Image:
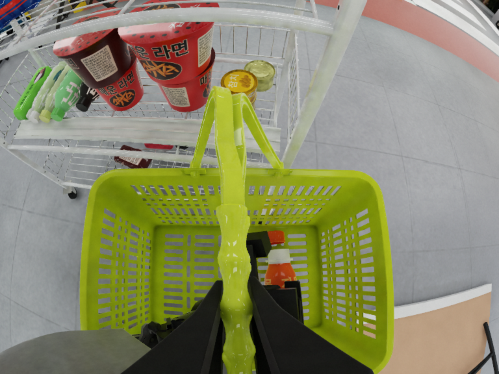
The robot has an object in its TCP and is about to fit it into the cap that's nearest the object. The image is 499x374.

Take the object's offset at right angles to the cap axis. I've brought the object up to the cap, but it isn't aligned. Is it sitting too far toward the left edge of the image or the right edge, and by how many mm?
The right edge, 7 mm

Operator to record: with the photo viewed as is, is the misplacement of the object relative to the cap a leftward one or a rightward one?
Rightward
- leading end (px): (278, 249)
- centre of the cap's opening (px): (273, 243)
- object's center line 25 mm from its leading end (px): (279, 265)
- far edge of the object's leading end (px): (278, 250)
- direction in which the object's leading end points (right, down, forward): [-0.05, -0.94, 0.33]
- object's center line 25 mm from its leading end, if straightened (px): (279, 265)
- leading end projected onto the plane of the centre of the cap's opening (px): (277, 242)
